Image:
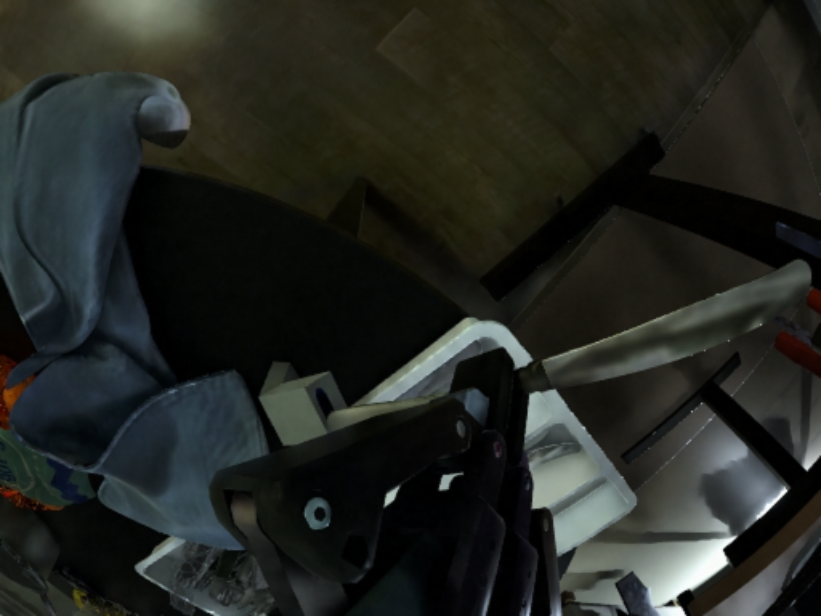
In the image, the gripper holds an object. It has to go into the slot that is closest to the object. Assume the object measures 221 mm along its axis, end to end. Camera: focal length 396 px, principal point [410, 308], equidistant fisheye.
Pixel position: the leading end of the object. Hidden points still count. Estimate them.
[330, 430]
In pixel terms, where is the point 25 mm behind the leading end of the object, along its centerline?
[363, 423]
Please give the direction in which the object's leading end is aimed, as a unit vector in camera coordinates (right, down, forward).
[-0.77, 0.34, 0.54]
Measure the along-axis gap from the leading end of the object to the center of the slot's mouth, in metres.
0.0054
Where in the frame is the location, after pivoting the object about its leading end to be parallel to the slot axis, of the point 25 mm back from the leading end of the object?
[362, 427]
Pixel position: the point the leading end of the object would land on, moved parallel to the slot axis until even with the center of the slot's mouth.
[324, 431]
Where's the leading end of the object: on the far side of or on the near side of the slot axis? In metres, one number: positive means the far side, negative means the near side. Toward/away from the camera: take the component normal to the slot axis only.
-0.0047
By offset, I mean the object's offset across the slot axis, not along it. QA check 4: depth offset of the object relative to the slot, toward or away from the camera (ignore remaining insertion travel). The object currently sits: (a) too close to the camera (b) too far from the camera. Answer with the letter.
a
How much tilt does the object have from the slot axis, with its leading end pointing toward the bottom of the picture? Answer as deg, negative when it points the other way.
4
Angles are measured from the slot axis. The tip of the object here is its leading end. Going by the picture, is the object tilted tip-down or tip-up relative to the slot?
tip-down
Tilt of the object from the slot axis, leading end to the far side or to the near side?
near side
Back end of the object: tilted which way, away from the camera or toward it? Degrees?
Away from the camera, 2°
